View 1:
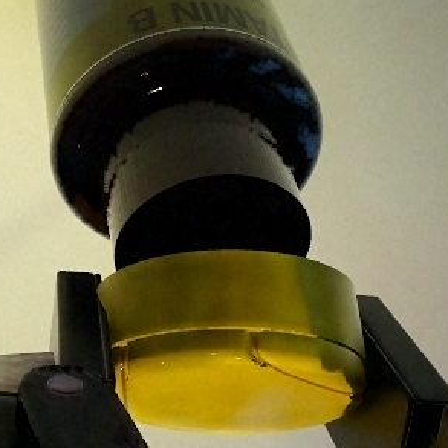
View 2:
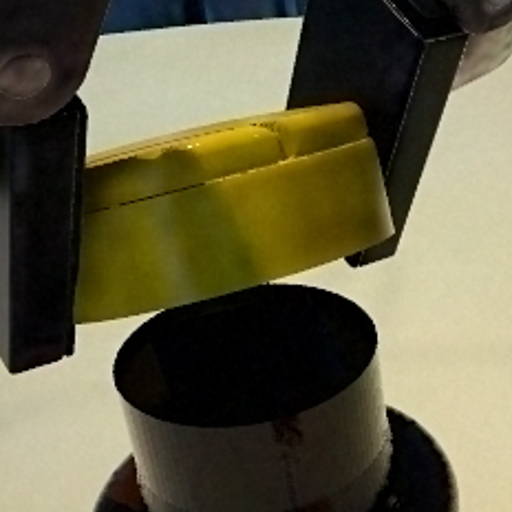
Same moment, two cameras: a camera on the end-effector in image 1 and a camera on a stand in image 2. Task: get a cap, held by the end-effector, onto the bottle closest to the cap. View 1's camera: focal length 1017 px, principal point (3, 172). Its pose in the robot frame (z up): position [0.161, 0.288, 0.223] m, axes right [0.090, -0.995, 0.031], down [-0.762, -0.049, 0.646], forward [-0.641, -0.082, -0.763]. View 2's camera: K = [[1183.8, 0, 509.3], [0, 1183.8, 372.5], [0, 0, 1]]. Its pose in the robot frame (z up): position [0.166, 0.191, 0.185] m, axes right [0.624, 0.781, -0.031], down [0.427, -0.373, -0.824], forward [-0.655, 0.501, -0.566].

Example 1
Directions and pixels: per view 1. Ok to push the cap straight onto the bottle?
Not yet. Tilt the cap's back end 11.6° right and 20.9° to the near side, pivoting on its leading end. Then slide it straight on.
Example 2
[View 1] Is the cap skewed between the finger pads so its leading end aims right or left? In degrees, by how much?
left, 1.0°
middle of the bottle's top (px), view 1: (212, 249)
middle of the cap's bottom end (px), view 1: (222, 298)
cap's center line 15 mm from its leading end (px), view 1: (226, 393)
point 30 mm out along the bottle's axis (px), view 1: (252, 398)
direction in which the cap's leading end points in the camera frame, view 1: [0.06, -0.89, 0.45]
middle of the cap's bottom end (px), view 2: (234, 273)
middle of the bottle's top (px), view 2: (247, 348)
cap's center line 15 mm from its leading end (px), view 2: (195, 148)
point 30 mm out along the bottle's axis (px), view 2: (204, 119)
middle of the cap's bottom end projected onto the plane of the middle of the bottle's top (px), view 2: (247, 347)
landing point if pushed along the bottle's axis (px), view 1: (210, 250)
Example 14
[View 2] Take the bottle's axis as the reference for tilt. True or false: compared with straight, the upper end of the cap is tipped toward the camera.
False
